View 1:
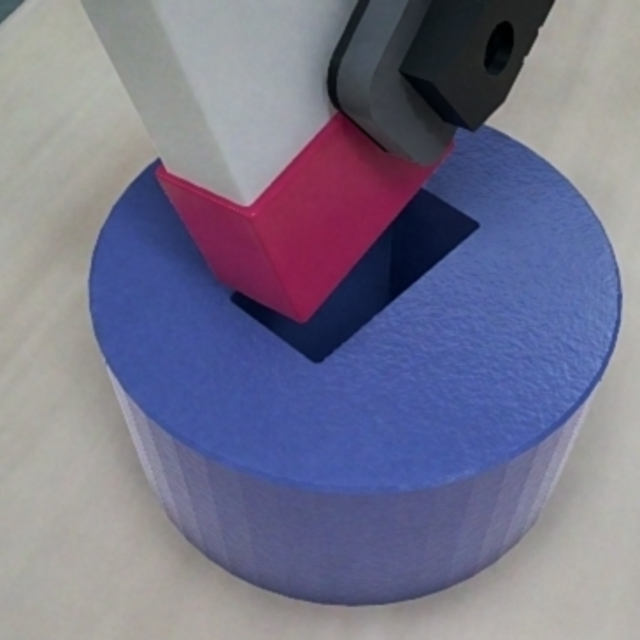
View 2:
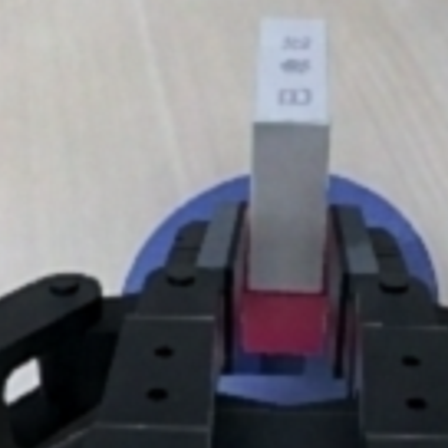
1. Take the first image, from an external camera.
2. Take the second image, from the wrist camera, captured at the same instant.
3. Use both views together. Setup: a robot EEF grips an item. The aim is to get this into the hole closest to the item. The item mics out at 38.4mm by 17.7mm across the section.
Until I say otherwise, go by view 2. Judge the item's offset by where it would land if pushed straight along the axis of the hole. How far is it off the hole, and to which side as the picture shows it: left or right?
4.1 mm to the right
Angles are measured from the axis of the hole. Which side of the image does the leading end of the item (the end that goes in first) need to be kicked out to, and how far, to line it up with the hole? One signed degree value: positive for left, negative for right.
-13°
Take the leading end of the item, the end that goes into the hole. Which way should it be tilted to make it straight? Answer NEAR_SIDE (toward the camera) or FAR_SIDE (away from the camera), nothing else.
FAR_SIDE
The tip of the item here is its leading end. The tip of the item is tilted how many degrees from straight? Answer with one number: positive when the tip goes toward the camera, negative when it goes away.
+8°
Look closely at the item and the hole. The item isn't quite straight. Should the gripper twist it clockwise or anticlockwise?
clockwise
